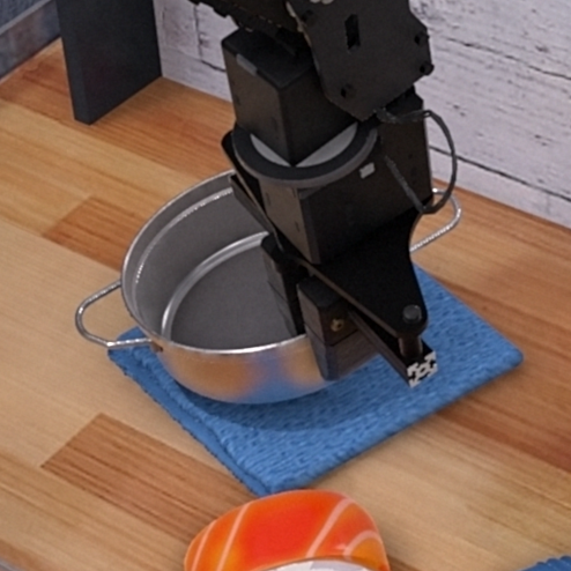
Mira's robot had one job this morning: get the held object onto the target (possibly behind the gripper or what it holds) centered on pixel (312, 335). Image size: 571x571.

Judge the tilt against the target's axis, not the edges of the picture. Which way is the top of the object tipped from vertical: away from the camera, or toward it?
toward

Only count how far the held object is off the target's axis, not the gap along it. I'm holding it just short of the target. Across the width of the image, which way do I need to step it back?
To the right.

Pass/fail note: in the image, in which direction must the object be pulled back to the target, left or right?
Right

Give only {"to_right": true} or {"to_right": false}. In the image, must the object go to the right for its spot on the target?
{"to_right": true}

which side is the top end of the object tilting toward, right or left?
left

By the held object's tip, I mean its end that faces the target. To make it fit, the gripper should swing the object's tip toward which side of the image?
Left

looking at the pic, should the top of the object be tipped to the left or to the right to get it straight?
right
